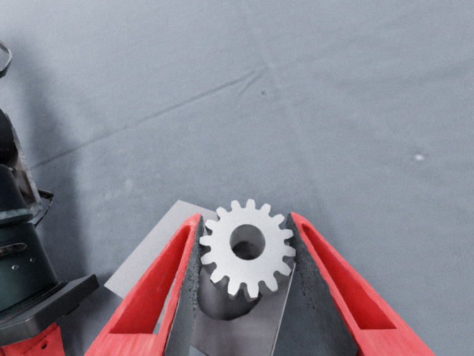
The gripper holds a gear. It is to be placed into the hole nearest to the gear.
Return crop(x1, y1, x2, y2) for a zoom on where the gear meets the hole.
crop(150, 126, 380, 356)
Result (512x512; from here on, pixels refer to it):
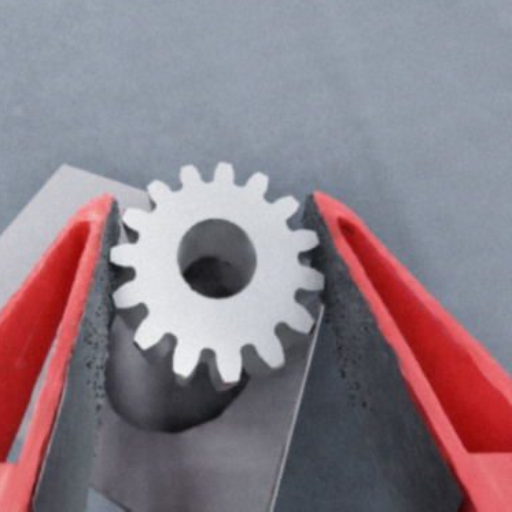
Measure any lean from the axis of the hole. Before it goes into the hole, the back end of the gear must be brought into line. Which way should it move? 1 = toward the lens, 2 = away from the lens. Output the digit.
2
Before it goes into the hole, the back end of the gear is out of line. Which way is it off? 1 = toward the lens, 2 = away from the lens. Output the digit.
1
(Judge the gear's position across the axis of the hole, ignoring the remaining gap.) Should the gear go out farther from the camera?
No
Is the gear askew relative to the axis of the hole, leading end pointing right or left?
left
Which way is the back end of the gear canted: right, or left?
It's canted right.
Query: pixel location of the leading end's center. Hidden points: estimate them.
(210, 288)
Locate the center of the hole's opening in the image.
(172, 326)
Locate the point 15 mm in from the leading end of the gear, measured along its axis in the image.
(213, 271)
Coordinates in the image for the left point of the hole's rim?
(85, 354)
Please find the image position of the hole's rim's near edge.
(195, 428)
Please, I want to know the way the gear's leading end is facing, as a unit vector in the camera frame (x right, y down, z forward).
[-0.02, 0.57, 0.82]
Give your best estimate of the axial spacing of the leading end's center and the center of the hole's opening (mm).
7.1
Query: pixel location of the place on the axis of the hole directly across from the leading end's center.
(168, 314)
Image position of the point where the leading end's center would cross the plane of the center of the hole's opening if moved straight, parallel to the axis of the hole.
(212, 301)
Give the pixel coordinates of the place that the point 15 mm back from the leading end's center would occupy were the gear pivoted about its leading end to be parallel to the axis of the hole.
(204, 256)
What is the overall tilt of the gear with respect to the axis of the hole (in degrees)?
15
